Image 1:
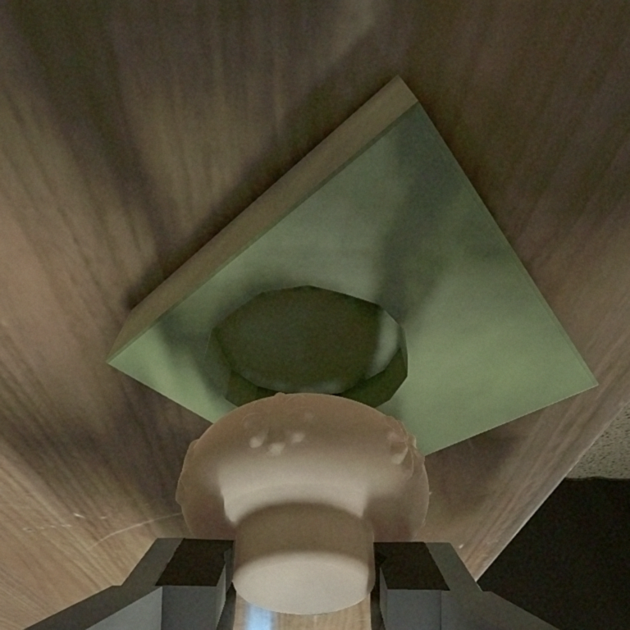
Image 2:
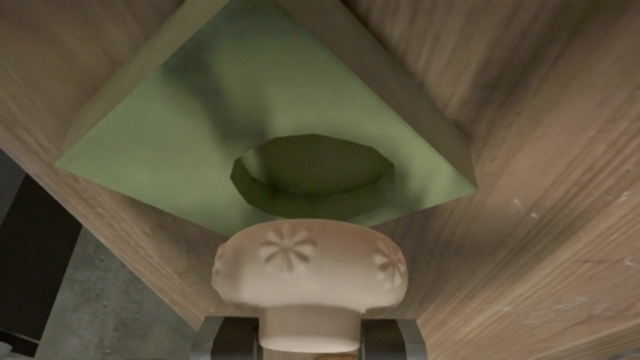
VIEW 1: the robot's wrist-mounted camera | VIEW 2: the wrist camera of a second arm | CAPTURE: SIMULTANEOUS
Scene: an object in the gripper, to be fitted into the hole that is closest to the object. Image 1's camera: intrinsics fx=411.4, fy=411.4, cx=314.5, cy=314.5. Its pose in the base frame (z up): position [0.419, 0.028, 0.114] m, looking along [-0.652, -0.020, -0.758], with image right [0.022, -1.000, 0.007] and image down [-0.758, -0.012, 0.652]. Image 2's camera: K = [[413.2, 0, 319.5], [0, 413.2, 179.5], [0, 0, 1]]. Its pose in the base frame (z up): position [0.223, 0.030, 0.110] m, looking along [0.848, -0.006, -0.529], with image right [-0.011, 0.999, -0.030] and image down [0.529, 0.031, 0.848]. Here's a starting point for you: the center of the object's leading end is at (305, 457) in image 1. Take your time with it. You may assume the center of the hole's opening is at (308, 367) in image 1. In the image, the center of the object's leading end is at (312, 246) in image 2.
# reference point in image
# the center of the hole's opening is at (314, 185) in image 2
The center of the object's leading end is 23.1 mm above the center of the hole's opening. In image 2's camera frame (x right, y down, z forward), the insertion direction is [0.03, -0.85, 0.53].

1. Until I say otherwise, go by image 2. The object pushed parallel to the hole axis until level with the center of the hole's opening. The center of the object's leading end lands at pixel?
(315, 177)
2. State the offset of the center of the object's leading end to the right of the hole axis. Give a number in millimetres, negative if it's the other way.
0.2
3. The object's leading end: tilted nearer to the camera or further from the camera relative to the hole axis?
nearer
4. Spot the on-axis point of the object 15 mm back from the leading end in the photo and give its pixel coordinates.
(310, 299)
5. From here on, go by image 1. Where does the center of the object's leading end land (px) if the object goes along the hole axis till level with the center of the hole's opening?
(306, 380)
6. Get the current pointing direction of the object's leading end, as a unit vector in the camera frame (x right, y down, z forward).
[-0.01, -0.59, 0.81]
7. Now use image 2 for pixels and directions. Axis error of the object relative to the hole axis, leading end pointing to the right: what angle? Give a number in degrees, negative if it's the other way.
0
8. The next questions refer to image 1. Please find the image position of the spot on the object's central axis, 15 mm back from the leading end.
(305, 522)
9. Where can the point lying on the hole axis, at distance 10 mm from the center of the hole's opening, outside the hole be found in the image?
(307, 398)
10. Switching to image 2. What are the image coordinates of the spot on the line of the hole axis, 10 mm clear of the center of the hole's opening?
(313, 213)
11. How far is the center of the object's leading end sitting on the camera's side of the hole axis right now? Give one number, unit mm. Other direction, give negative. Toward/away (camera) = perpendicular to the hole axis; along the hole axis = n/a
5.2
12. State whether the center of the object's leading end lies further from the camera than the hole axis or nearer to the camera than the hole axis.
nearer
